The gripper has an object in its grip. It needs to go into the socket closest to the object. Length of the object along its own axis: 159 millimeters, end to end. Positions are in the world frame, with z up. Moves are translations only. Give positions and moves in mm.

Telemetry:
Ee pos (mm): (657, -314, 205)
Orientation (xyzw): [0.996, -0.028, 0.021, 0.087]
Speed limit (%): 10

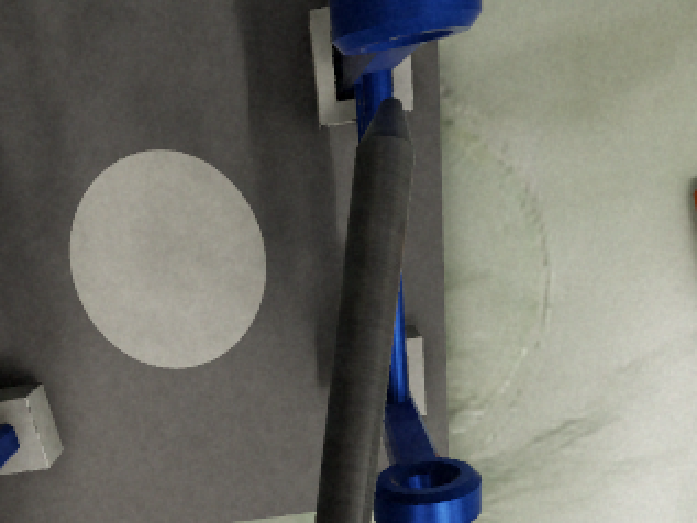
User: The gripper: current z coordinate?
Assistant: 205 mm
